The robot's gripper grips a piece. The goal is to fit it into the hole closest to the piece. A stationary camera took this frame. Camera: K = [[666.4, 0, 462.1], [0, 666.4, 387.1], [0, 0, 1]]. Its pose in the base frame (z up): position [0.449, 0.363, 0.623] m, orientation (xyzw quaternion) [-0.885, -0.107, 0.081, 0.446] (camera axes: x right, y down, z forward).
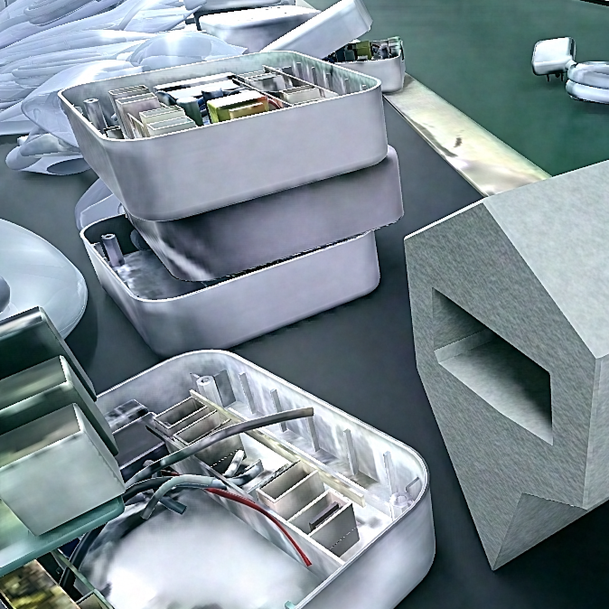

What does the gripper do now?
Swing the piece's tail end 4° toward the top of the picture and 6° to the near side, pivoting on its leading end. Shift the piece 18 mm toward the bottom of the picture and 14 mm to the far side. Then push it straight in.

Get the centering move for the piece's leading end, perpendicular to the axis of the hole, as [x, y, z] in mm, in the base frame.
[-0.6, 0.5, -22.4]

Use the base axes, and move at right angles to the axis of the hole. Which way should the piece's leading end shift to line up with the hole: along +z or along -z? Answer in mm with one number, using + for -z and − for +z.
22
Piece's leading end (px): [89, 399]
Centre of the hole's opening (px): [486, 364]
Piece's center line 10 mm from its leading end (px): [7, 435]
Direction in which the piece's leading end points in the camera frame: [0.83, -0.45, 0.34]
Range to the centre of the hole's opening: 12.8 cm
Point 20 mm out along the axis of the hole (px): [397, 404]
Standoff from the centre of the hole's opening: 64 mm
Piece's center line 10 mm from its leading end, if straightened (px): [2, 430]
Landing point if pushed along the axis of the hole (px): [485, 258]
